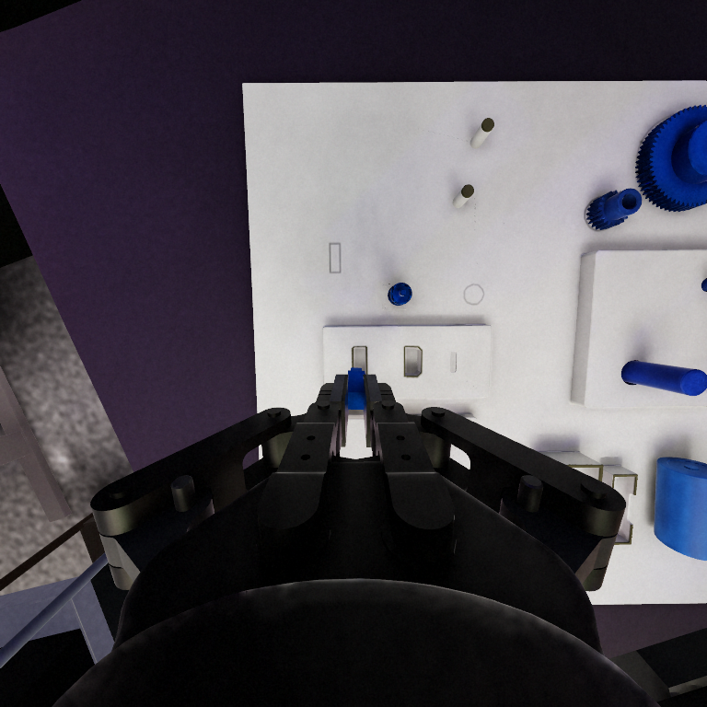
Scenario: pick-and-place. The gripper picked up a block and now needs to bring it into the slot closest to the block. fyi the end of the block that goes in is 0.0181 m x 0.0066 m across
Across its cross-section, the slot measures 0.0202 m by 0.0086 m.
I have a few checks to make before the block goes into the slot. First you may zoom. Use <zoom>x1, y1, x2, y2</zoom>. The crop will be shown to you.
<zoom>300, 320, 400, 420</zoom>
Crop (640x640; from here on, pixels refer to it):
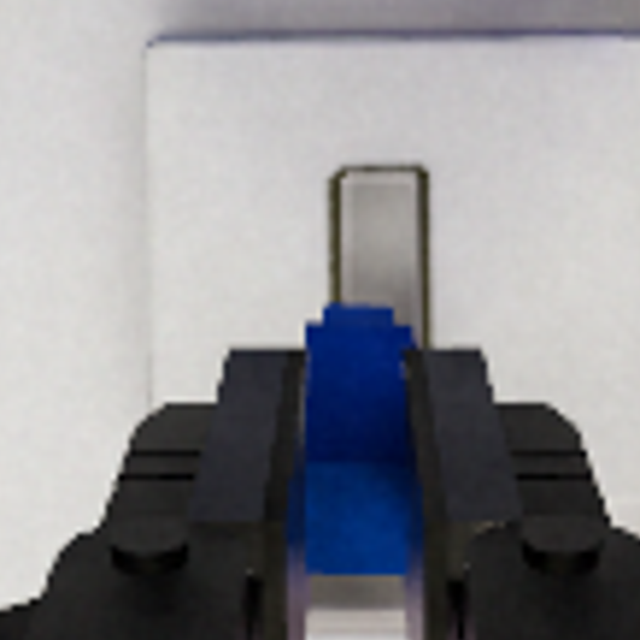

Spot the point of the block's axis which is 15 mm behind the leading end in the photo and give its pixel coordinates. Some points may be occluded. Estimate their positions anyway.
[361, 462]

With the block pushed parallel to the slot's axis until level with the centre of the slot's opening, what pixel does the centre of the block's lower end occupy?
[354, 339]

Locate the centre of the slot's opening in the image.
[381, 267]

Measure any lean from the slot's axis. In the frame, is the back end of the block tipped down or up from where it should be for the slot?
down

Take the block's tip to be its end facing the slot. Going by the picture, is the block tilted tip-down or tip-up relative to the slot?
tip-up

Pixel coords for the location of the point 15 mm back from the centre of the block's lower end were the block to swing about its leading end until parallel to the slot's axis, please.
[361, 431]

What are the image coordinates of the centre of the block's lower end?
[359, 395]

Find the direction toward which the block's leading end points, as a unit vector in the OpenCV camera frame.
[0.00, -0.28, 0.96]

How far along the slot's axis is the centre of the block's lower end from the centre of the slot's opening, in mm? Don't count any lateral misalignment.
Unclear when looking along the axis: roughly 24 to 45 mm. A look from the side would help.

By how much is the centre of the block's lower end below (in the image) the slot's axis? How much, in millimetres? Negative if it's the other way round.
8

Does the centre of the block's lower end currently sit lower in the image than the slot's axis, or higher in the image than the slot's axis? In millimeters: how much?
8 mm lower

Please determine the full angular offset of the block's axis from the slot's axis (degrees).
11
